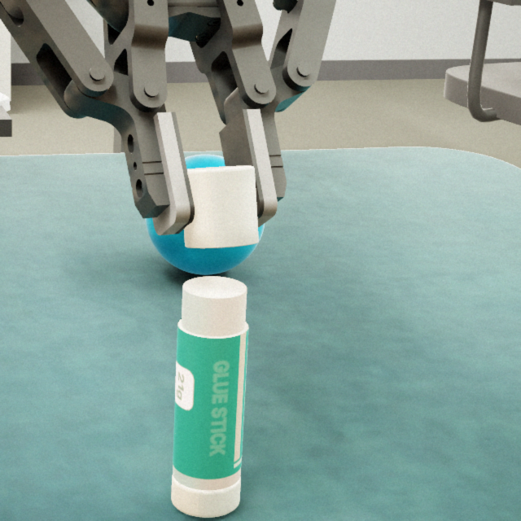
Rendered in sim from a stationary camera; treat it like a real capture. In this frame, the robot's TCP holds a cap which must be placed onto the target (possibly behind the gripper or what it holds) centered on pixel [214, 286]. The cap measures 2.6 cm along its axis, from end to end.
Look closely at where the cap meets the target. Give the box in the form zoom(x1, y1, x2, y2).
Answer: zoom(110, 110, 340, 340)
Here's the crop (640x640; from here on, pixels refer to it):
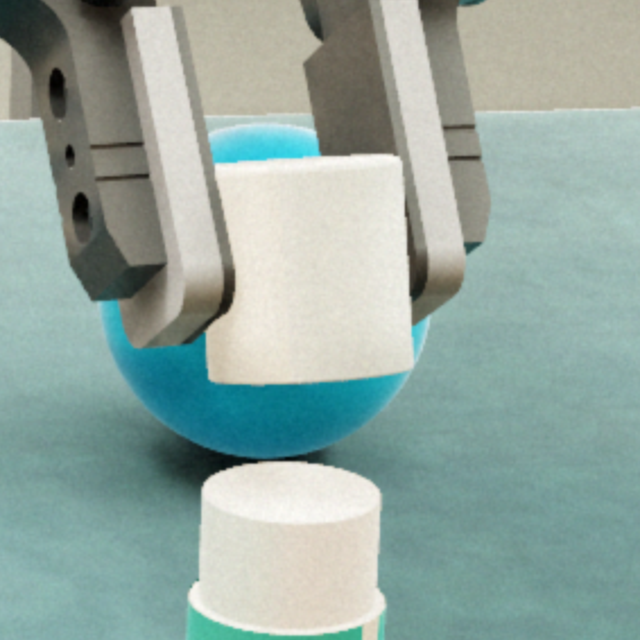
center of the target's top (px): (291, 490)
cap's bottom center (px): (311, 373)
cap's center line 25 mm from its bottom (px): (298, 169)
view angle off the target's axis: 70°
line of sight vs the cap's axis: 85°
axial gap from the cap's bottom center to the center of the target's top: 14.3 mm
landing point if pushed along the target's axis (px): (305, 483)
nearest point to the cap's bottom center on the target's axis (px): (297, 380)

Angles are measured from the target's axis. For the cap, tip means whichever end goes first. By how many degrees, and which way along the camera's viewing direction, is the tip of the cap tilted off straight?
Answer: 13° toward the camera

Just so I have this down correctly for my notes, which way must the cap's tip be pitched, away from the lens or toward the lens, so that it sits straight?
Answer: Away

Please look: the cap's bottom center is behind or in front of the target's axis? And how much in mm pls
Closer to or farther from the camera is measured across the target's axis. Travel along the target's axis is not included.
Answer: behind, 3.0 mm

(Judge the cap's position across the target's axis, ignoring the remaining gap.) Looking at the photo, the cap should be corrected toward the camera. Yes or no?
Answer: Yes

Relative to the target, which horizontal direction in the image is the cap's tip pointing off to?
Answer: Right

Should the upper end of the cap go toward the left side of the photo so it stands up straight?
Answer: No
